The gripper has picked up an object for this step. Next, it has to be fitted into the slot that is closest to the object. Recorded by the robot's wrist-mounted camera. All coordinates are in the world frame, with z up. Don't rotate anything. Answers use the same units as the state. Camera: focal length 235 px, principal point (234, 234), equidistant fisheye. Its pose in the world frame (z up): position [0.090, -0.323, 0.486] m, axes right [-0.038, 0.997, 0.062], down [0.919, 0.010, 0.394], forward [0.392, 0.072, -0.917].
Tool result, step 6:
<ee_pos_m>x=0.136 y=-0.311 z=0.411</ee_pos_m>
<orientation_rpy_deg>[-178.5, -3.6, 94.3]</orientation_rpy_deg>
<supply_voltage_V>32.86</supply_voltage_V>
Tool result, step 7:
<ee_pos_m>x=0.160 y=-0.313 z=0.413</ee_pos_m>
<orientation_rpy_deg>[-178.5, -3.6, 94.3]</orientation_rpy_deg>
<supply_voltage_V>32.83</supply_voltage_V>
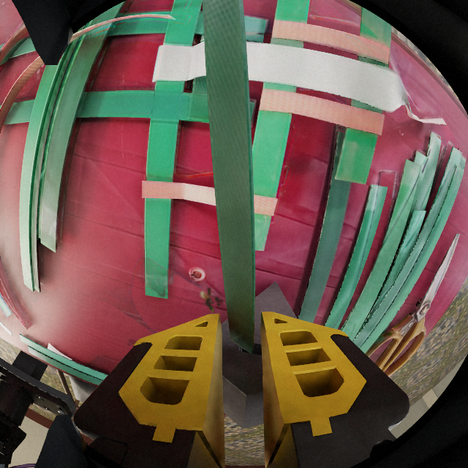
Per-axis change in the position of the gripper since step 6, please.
x=0.024 y=-0.002 z=0.002
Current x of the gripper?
0.160
